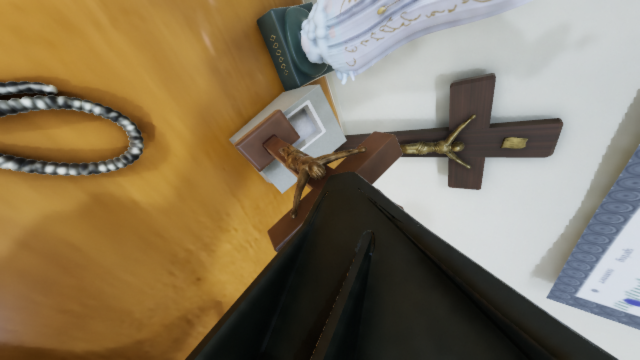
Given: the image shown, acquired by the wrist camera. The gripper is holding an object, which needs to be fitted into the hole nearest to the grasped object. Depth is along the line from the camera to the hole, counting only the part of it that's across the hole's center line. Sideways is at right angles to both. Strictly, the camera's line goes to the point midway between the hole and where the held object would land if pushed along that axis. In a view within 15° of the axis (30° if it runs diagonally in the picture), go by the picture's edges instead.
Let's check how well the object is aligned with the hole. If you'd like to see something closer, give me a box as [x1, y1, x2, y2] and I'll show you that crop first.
[160, 30, 360, 230]
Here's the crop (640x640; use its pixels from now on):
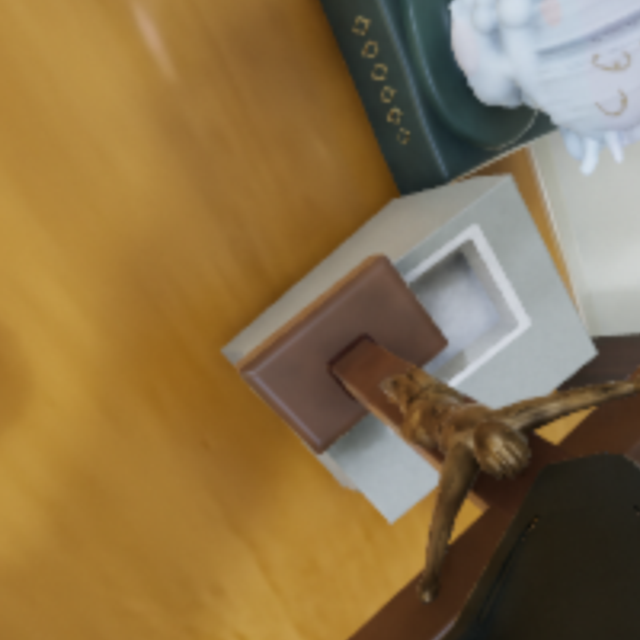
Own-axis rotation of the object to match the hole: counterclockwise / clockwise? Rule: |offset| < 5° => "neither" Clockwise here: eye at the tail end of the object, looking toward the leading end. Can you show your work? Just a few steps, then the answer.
Across its leading end, its midline runs from (273, 407) to (406, 297)
Matched to the hole, that would run from (271, 405) to (408, 300)
So it's rolled about 2° counterclockwise
Answer: neither
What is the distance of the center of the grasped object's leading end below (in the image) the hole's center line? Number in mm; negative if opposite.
20.8
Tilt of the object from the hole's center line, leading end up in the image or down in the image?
Down
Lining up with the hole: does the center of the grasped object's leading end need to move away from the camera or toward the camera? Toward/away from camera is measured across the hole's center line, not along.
Away
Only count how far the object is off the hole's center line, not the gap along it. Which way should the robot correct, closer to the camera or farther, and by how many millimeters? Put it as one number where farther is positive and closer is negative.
+24.1 mm
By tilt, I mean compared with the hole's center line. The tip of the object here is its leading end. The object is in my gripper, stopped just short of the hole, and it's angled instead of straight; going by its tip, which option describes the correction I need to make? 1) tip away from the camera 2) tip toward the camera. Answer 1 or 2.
2
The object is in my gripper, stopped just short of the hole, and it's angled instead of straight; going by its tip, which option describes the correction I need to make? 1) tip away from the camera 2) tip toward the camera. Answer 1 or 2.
2
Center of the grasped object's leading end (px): (341, 351)
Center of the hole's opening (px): (433, 332)
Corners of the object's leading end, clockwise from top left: (232, 365), (373, 252), (437, 339), (311, 446)
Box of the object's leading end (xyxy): [232, 252, 437, 446]
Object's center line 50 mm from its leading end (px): (386, 378)
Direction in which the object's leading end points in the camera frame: [-0.45, -0.30, 0.84]
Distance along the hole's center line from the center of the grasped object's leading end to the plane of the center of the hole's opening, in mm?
Can't tell exactly from this far: roughly 0 to 20 mm. A closer look would settle it.
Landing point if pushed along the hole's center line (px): (338, 349)
